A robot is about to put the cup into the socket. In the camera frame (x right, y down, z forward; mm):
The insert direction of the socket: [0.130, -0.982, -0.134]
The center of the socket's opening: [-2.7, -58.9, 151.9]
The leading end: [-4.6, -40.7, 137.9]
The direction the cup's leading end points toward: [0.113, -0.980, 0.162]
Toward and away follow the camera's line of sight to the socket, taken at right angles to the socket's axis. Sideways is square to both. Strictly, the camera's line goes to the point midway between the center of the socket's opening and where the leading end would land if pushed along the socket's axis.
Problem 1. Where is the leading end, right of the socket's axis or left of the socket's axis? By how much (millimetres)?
0.6 mm left
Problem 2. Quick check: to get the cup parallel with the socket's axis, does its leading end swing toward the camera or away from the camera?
Toward
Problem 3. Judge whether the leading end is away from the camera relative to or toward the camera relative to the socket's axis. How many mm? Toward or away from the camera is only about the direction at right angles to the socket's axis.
16.3 mm toward
